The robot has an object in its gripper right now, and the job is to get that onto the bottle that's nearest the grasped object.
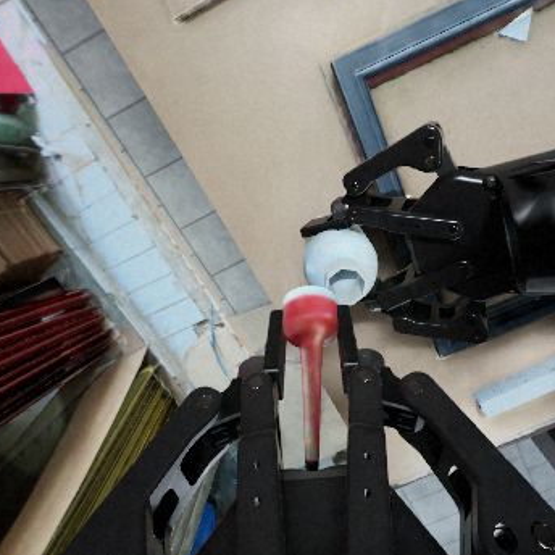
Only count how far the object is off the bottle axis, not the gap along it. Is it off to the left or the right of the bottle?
left

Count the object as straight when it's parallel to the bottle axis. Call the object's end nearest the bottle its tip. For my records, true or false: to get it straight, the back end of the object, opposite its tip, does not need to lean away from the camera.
True

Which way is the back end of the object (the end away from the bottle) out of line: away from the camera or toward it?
Away from the camera

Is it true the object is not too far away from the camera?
No

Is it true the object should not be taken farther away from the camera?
Yes
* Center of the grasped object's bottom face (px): [310, 304]
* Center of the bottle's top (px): [346, 286]
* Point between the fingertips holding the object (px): [310, 319]
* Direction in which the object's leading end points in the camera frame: [-0.05, -0.64, 0.77]
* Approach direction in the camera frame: [-0.04, -0.29, 0.95]
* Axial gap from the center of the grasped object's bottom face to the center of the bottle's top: 10.8 mm
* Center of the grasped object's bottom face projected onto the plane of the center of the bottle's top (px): [310, 295]
